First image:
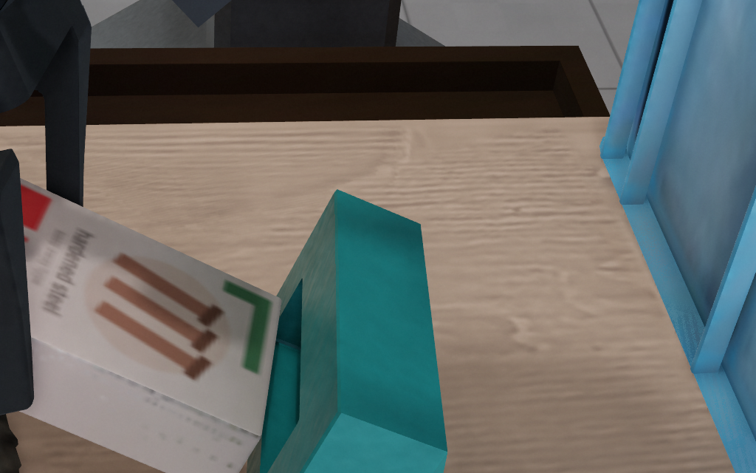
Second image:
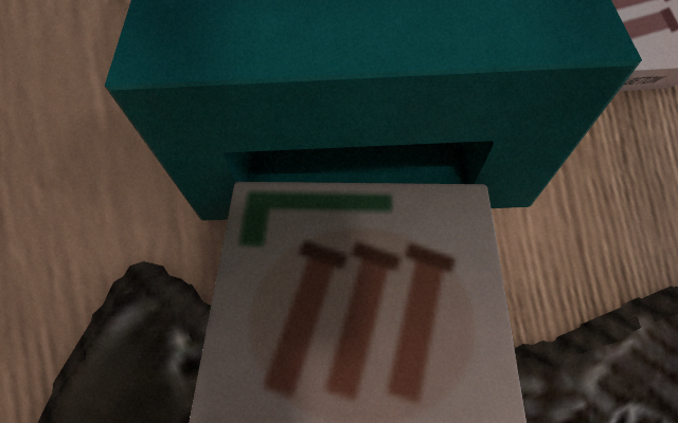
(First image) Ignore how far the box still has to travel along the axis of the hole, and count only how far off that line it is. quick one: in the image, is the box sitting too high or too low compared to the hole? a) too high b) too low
b
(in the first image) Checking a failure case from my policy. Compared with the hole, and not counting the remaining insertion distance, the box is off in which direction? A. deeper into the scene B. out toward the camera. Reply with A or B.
A
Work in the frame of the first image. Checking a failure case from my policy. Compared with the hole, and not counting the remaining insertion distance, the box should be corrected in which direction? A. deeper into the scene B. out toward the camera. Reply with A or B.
B
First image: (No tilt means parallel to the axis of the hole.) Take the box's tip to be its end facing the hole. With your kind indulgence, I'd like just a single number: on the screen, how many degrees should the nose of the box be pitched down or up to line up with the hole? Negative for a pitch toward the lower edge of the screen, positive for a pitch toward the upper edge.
+2.8°
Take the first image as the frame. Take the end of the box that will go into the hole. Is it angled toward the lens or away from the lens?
Toward the lens
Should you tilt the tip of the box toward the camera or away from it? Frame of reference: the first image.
away
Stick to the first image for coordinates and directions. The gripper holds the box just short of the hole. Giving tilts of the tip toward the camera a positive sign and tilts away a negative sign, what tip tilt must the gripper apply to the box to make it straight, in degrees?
-2.1°
